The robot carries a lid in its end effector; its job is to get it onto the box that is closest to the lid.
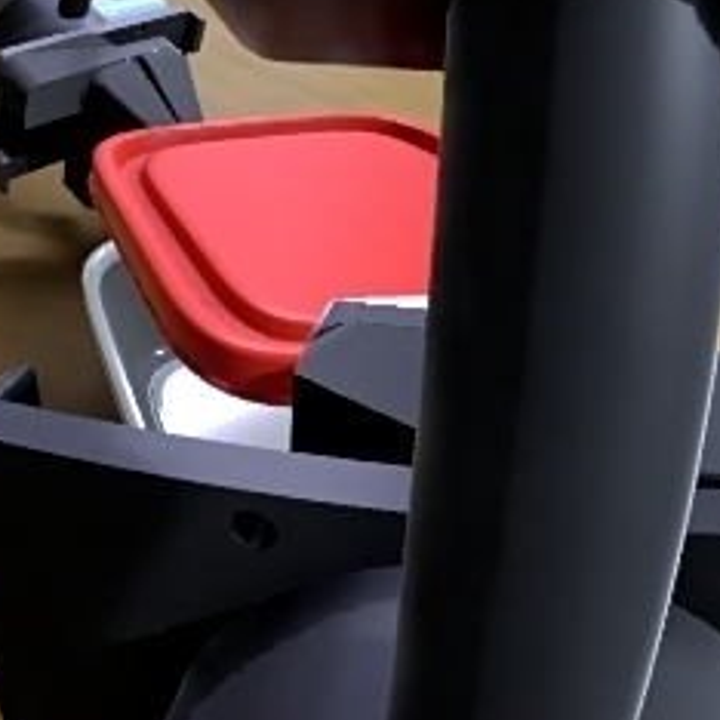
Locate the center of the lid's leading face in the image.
(339, 224)
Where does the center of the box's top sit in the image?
(308, 338)
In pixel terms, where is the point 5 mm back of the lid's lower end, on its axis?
(340, 207)
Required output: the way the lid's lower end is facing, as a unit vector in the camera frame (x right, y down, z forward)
[-0.05, 0.94, 0.33]
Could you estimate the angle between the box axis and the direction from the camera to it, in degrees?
50°
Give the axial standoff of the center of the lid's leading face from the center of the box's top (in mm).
40.2 mm
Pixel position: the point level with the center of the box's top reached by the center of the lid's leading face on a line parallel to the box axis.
(332, 338)
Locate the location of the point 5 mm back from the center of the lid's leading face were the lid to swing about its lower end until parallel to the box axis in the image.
(340, 208)
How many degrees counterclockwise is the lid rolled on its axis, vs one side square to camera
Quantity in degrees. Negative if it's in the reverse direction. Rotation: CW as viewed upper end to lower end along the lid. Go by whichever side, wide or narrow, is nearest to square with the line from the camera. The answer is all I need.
+27
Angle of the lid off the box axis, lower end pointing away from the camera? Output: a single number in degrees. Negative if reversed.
-10
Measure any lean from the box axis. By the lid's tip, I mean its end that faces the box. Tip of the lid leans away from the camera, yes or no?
No
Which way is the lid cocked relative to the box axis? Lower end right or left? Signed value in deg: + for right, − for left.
+1
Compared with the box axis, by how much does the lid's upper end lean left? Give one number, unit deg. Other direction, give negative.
+1
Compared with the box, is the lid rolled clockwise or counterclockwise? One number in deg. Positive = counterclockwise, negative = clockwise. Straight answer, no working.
0
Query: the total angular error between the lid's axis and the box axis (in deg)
10°
